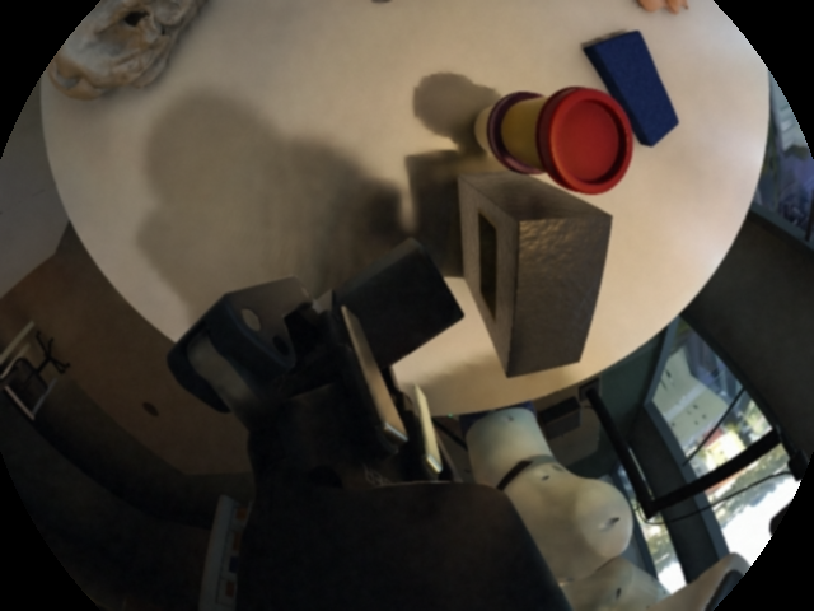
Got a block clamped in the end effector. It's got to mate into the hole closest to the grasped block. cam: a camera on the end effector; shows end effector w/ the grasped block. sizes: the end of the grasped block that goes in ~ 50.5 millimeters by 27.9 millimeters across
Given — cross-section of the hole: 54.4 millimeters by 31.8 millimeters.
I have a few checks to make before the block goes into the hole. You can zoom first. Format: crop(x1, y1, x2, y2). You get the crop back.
crop(230, 110, 530, 410)
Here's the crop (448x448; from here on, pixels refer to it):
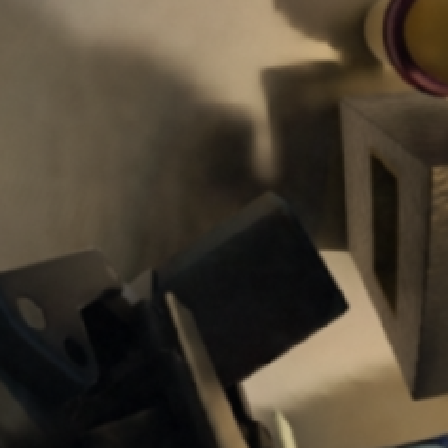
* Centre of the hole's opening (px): (384, 232)
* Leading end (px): (312, 247)
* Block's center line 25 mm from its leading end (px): (257, 284)
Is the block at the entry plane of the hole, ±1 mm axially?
No
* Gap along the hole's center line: 0.0271 m
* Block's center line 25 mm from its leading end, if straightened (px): (247, 257)
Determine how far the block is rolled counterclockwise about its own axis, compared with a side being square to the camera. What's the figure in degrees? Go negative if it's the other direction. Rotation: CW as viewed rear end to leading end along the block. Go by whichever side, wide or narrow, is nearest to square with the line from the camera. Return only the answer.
-25.2
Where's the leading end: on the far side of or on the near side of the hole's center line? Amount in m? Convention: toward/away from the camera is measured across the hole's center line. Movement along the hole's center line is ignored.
Can't tell exactly from this view: somewhere between 0.0020 m to the far side and 0.0140 m to the far side. I'd look again from closer, or from another side.
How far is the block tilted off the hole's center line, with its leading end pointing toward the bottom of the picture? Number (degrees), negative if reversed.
-25.2
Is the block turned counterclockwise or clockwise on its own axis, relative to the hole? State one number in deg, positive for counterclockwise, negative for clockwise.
6.3
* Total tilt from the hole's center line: 25.2°
